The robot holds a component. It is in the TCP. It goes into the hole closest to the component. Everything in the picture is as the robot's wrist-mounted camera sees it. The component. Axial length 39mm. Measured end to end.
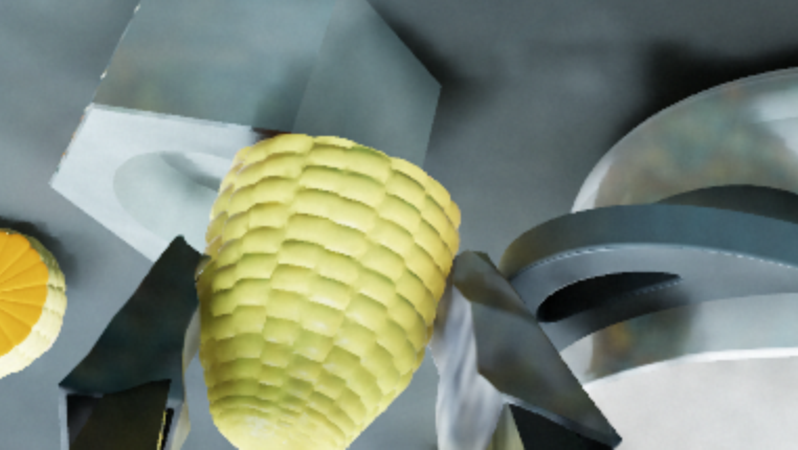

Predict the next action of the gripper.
Move the component 18.4 mm to the left and 24.9 mm away from the viewer. Then guide it straight in.
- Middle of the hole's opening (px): (221, 213)
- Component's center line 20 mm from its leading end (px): (311, 321)
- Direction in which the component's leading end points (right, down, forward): [0.19, -0.75, 0.64]
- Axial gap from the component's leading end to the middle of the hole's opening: 3.9 mm
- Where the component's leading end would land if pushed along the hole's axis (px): (350, 177)
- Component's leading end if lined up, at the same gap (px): (214, 233)
